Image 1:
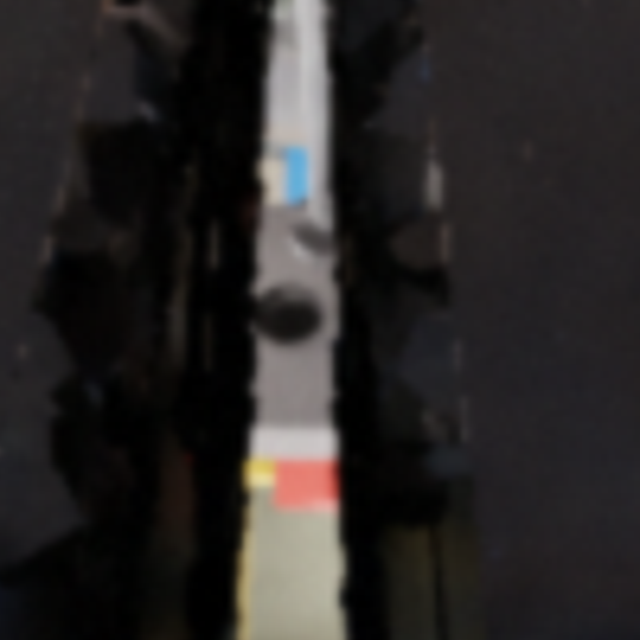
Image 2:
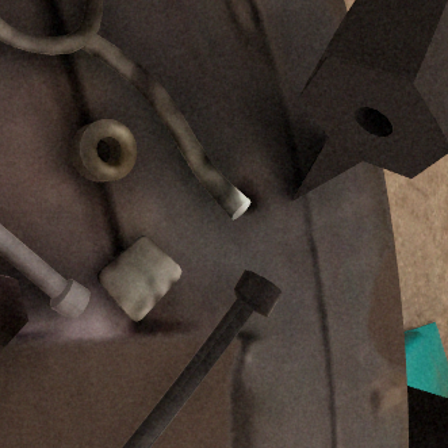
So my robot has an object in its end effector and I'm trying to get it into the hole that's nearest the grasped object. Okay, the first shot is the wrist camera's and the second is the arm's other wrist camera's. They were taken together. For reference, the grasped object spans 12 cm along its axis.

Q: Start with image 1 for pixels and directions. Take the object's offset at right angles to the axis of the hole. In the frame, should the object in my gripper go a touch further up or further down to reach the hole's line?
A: up

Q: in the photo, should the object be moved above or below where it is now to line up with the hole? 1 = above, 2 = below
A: 1

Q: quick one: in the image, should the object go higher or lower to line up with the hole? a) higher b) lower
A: a

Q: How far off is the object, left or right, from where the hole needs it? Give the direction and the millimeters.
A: 6.3 mm right

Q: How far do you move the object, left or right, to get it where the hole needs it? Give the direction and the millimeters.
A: 6.3 mm left

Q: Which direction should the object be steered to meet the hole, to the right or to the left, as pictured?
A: It should be steered to the left.

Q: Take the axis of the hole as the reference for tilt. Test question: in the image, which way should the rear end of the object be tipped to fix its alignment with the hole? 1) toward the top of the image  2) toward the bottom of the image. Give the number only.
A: 2

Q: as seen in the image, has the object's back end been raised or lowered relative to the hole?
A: it's been raised.

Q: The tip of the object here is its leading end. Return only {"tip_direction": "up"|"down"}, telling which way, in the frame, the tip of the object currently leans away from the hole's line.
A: {"tip_direction": "down"}
